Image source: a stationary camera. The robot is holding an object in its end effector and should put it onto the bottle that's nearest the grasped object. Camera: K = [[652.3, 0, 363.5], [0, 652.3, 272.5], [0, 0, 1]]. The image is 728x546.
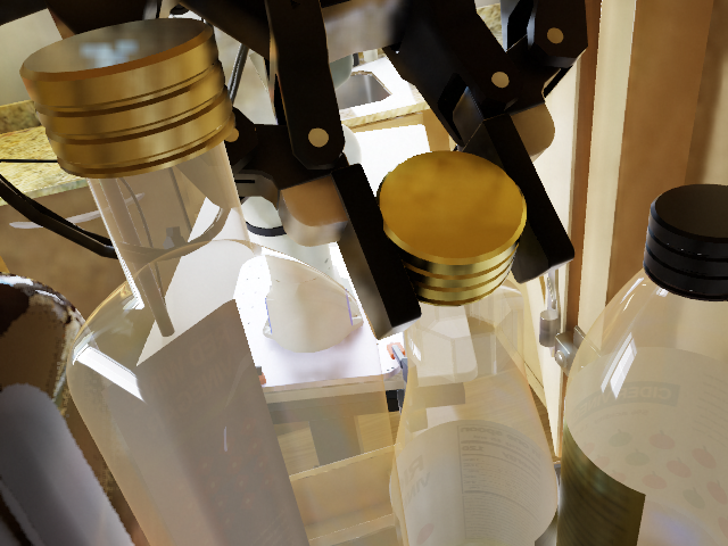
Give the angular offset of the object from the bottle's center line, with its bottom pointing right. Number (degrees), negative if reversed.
-9
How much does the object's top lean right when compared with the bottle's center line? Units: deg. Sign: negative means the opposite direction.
9
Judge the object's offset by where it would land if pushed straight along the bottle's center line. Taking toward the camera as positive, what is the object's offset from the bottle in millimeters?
2.2 mm
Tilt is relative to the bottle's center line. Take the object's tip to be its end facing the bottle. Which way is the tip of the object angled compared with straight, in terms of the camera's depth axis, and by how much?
Away from the camera, 20°
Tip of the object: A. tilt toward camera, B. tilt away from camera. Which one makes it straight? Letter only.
A
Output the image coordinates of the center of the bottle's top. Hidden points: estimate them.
(461, 303)
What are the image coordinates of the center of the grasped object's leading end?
(443, 248)
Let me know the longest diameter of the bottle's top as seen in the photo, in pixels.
123
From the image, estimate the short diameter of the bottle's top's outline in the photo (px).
74
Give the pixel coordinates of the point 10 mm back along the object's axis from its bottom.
(447, 222)
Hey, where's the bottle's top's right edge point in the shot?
(524, 299)
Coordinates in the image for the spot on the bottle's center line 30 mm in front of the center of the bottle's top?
(455, 204)
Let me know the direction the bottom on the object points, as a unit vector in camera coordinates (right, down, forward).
[0.00, 0.58, 0.82]
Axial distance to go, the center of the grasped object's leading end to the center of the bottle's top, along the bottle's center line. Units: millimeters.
18.9 mm
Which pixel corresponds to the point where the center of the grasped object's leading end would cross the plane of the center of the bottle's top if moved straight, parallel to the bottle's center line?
(447, 309)
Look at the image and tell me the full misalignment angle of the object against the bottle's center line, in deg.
22
